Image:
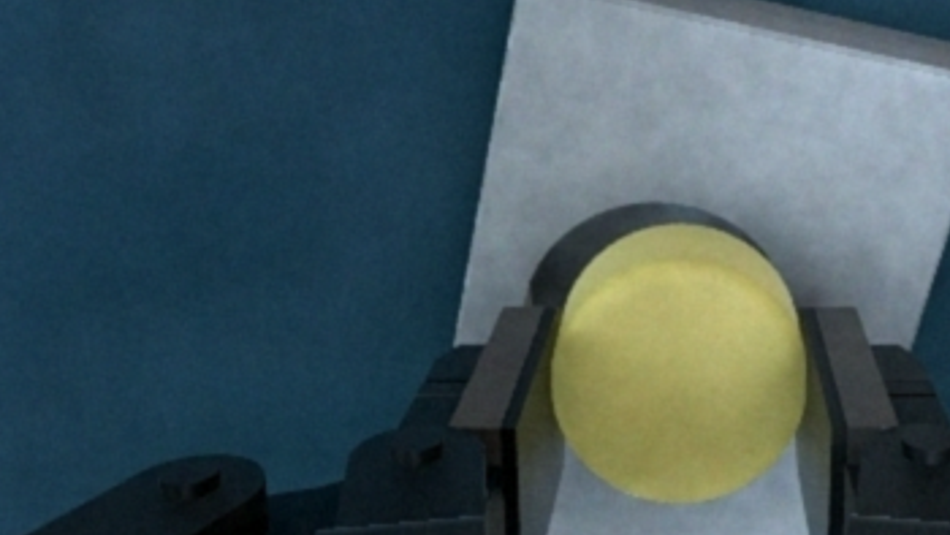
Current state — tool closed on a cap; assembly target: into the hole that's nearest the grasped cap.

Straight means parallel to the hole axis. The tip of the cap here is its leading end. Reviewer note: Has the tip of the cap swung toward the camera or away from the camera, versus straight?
The tip has swung 9.5° away from the camera.

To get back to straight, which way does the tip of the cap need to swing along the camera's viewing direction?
Toward the camera

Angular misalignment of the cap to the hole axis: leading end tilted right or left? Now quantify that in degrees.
Right, 0.9°

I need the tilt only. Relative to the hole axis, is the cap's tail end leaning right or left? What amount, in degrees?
Left, 0.9°

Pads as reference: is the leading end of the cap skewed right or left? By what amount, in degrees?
Left, 0.8°

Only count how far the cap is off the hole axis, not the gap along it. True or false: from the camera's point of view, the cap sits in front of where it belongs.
True

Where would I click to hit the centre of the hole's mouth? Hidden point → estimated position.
(656, 325)

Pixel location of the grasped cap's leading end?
(679, 338)

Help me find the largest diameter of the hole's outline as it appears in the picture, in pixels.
265 px

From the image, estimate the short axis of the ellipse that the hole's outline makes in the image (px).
235 px

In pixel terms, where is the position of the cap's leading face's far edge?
(680, 450)

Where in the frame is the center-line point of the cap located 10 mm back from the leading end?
(679, 365)

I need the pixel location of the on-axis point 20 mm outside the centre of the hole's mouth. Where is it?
(655, 402)

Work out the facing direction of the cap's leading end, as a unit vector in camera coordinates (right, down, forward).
[-0.03, -0.21, 0.98]

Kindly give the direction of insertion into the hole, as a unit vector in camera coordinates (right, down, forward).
[-0.05, -0.37, 0.93]

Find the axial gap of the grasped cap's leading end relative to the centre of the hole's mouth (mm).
5.6 mm

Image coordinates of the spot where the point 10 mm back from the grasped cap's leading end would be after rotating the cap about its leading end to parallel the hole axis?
(681, 377)

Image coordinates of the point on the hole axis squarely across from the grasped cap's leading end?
(655, 344)

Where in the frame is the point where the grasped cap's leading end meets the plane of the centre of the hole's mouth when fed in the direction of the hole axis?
(679, 319)
